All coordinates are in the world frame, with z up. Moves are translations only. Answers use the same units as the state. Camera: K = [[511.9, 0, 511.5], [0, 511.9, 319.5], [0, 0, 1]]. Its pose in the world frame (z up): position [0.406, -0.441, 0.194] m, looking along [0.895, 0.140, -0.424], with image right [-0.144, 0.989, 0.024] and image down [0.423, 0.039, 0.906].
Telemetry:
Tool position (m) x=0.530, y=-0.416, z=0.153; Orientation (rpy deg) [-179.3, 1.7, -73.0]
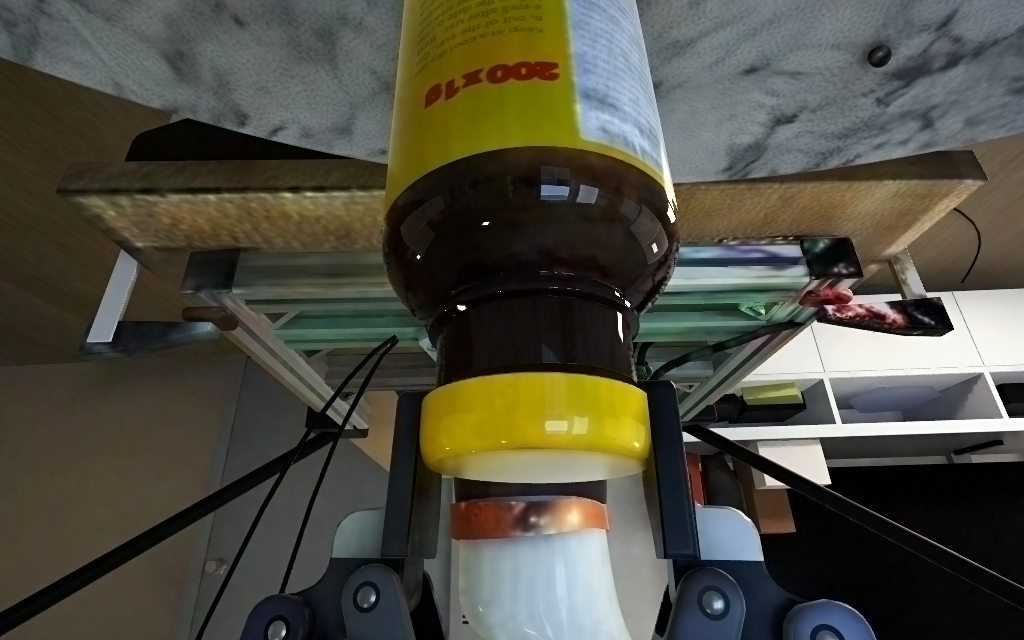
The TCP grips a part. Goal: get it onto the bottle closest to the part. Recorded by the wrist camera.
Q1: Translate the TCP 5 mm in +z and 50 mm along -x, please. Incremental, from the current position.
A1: x=-0.050, y=0.000, z=0.005
